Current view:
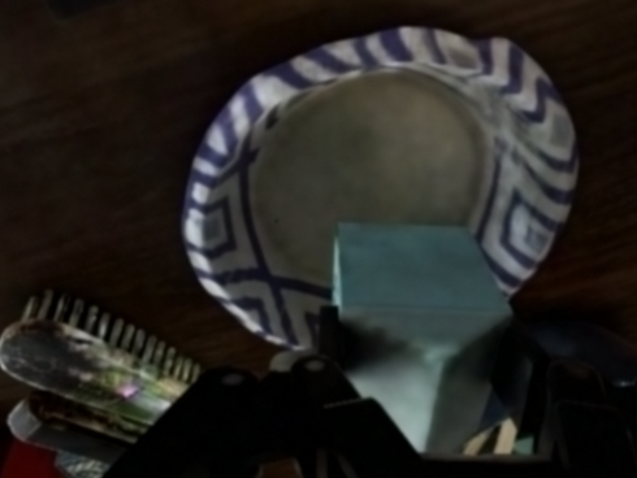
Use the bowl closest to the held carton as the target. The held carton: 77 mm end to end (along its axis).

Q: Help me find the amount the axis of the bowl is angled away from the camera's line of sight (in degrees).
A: 38
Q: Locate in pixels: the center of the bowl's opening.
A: (385, 234)
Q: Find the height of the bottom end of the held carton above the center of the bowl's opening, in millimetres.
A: 6.1
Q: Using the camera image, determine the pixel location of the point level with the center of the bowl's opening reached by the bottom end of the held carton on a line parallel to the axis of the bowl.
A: (392, 270)
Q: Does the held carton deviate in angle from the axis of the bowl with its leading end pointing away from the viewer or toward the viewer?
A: away
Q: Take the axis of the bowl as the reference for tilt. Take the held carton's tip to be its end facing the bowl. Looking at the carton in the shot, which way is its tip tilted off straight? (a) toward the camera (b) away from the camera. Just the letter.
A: b
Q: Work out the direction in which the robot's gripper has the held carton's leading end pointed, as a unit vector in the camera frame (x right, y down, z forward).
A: [-0.04, -0.59, 0.80]
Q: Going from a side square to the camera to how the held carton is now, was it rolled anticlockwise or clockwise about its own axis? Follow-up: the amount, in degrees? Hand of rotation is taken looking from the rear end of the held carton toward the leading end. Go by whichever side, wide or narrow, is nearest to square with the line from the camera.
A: 15° clockwise
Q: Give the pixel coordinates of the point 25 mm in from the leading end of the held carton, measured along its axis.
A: (403, 318)
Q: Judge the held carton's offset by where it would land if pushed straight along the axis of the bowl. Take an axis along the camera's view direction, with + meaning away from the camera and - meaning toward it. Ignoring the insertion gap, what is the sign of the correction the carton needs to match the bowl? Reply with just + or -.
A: -
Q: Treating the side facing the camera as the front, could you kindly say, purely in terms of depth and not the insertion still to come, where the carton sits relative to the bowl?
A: Behind it
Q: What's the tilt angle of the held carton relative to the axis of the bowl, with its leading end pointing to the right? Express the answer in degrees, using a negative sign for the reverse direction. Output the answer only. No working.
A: 3
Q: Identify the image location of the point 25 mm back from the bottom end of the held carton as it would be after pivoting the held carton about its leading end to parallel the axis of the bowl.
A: (408, 324)
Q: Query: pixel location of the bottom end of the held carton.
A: (395, 279)
